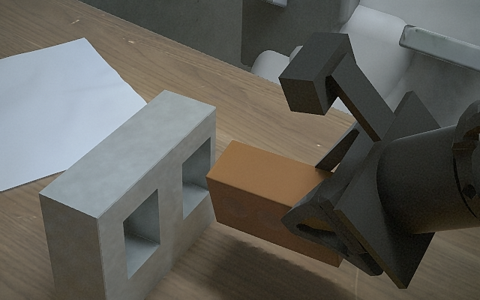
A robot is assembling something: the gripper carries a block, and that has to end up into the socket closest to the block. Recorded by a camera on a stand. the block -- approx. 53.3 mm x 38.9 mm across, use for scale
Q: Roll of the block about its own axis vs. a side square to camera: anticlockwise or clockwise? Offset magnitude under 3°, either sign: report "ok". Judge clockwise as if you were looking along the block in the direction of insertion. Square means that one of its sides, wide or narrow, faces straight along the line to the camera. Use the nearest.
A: clockwise
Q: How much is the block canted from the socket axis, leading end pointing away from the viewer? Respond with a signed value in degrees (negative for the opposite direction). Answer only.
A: +2.6
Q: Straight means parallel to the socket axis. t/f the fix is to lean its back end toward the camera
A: false
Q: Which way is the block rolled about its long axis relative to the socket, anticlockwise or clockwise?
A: anticlockwise
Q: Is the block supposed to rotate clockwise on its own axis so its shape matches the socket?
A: yes
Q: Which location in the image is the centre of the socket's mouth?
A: (196, 178)
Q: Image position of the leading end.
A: (223, 181)
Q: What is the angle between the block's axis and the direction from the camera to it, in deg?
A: 65.3
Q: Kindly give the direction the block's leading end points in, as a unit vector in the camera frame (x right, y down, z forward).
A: [-0.87, -0.28, 0.41]
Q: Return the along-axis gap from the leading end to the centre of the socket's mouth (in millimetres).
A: 22.2
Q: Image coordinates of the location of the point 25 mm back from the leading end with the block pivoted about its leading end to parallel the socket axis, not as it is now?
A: (253, 192)
